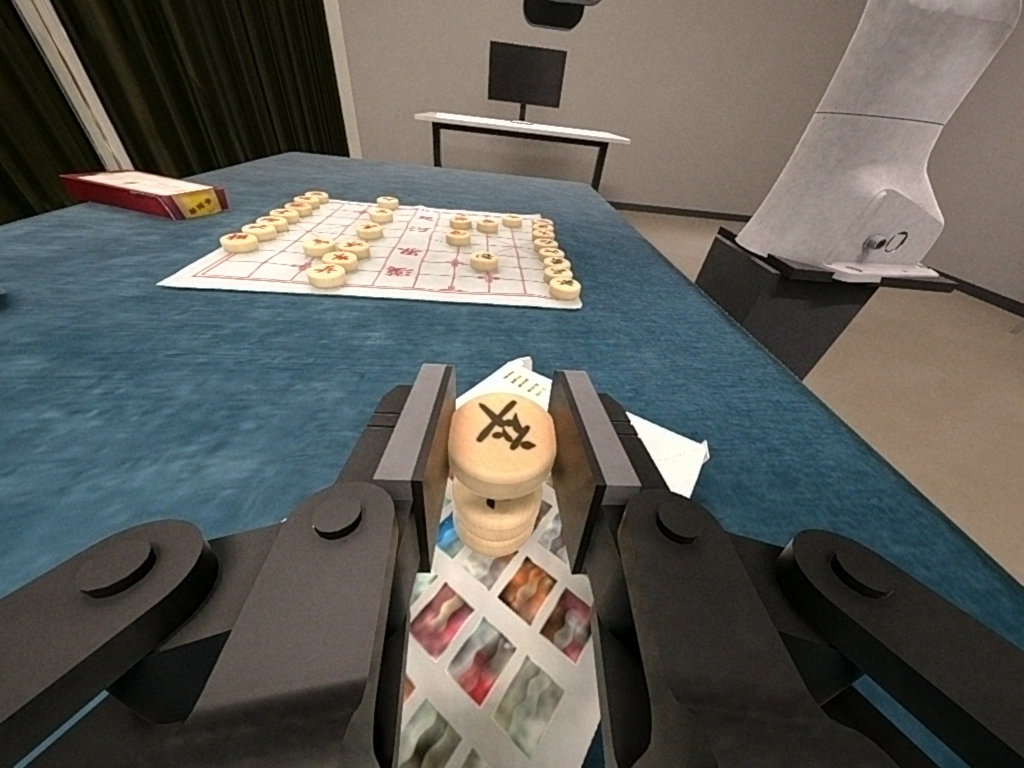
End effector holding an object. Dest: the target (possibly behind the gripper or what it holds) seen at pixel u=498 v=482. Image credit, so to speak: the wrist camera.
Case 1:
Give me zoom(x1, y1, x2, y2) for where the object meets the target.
zoom(360, 410, 580, 630)
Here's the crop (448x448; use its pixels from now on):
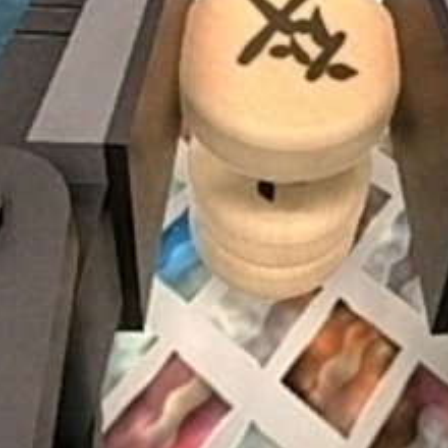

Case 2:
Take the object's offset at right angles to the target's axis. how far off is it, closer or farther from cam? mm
closer, 3 mm

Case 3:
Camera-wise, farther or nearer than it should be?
Nearer
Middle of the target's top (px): (281, 146)
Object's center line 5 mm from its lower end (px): (288, 63)
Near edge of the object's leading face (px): (274, 188)

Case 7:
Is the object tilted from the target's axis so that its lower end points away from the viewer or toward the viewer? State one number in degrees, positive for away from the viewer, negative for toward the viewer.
4

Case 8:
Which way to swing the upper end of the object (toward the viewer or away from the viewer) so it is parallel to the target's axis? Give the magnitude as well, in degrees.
Away, 4°
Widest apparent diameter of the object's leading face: 213 px
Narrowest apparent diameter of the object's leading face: 179 px
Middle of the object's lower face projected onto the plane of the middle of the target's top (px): (277, 164)

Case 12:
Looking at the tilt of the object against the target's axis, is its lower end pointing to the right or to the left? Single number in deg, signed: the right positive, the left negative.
1
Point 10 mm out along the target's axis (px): (287, 100)
